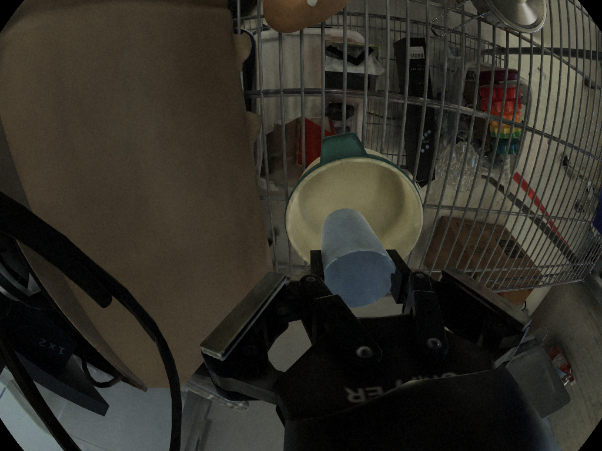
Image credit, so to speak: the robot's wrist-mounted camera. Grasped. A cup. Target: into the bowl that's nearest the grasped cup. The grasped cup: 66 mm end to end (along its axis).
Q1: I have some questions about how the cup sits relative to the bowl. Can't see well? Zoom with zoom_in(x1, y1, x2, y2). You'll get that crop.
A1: zoom_in(190, 60, 480, 350)
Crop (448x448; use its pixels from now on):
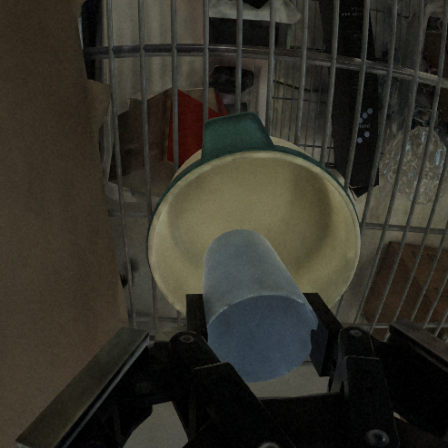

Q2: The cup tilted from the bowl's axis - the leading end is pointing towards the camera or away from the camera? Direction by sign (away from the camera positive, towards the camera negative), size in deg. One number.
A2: +2

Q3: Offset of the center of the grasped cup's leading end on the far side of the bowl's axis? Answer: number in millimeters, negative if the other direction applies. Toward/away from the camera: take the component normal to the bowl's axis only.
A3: -6.7
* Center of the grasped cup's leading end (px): [238, 260]
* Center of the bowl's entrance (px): [256, 259]
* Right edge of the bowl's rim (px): [357, 246]
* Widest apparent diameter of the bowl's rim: 204 px
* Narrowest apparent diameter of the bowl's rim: 175 px
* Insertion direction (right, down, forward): [0.10, -0.54, 0.84]
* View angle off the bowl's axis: 33°
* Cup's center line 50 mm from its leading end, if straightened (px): [243, 322]
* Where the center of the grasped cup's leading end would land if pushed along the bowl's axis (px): [237, 251]
